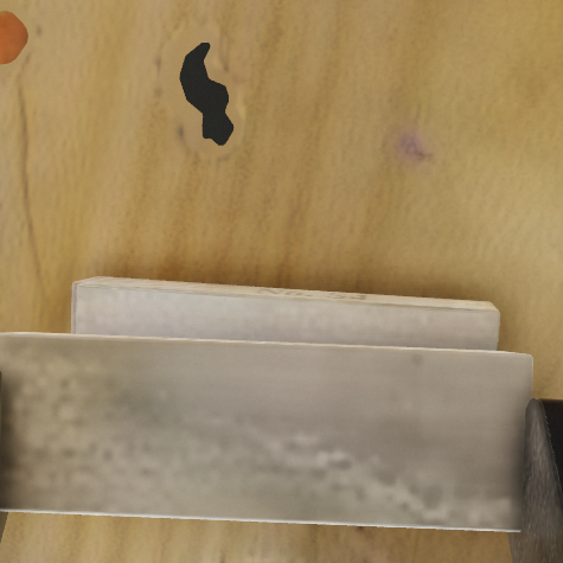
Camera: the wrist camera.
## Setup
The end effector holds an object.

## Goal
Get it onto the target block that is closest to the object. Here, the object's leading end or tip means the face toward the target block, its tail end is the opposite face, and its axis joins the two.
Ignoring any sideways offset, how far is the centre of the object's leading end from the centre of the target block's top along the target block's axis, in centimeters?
Hard to tell from nearly end-on: about 1.20 to 2.80 cm. A look from the side would help.
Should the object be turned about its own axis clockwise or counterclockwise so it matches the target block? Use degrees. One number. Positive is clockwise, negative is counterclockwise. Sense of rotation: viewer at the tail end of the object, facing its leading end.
+1.0
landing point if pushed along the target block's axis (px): x=276, y=395
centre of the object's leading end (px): x=258, y=420
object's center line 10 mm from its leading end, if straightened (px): x=246, y=437
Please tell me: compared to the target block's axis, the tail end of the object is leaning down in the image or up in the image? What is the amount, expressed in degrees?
7.8° up
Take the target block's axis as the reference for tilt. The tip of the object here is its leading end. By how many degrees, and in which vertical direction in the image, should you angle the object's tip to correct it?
7.8° up
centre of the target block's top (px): x=275, y=365
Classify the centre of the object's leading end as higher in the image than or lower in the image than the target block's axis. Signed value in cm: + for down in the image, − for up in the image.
+0.53
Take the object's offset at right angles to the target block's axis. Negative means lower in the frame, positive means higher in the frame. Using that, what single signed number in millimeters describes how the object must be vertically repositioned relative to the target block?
+5.3 mm
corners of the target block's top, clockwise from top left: x=74, y=281, x=503, y=308, x=492, y=457, x=70, y=416
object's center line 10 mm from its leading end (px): x=259, y=428
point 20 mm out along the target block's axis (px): x=254, y=390
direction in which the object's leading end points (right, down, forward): [0.00, 0.05, 1.00]
